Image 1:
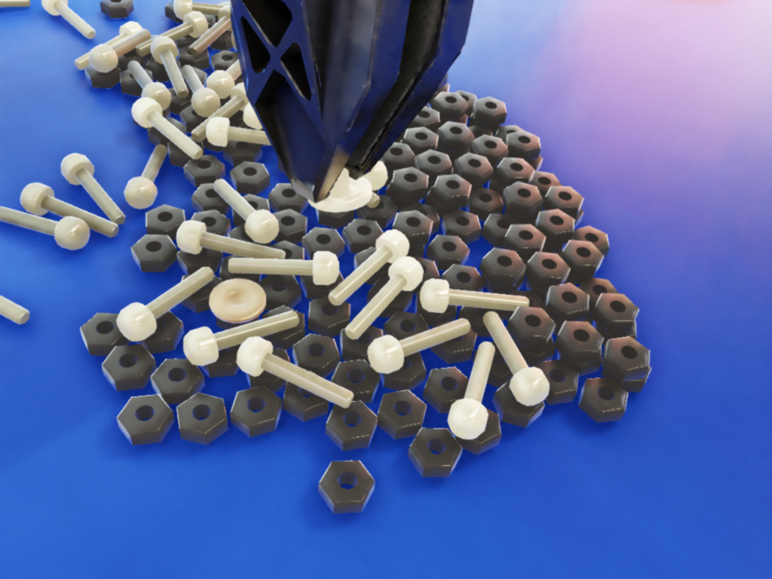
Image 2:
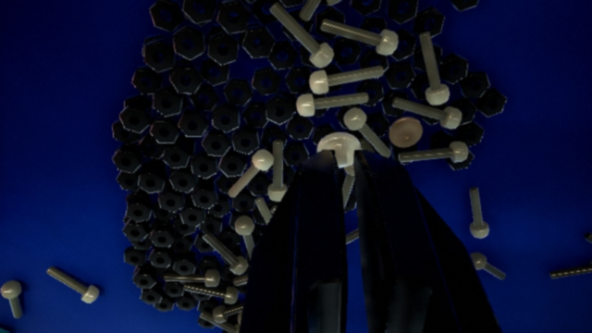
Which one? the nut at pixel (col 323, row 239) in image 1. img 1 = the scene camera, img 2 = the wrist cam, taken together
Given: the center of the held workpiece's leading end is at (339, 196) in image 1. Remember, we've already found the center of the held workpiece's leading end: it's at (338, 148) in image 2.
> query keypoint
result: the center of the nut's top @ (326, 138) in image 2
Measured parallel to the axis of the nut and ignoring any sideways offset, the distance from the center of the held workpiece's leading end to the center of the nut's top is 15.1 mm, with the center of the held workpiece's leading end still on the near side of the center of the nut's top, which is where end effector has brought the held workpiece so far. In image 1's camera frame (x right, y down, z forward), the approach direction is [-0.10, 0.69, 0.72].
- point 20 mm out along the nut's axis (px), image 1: (328, 157)
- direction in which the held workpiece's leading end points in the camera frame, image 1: [0.04, 0.82, 0.57]
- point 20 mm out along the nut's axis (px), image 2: (333, 174)
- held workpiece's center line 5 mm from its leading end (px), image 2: (339, 161)
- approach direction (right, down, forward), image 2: [-0.04, -0.53, 0.85]
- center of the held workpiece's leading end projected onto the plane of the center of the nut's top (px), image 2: (332, 123)
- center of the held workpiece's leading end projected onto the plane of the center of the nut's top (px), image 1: (335, 256)
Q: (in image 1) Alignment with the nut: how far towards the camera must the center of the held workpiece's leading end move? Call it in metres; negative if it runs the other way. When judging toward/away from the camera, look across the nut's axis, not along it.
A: -0.0047
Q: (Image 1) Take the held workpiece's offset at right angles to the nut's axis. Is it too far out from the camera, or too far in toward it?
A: Too far in toward the camera, 4.7 mm.
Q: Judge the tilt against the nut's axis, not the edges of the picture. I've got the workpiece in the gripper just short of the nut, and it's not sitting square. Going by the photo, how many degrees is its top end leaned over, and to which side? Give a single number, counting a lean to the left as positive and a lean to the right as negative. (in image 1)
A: 8°
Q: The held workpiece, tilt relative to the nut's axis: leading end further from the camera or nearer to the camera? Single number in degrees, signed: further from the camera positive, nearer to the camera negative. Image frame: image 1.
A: -11
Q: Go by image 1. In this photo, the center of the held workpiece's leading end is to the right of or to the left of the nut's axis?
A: right
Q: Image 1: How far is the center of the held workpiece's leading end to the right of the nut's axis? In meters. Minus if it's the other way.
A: +0.0026
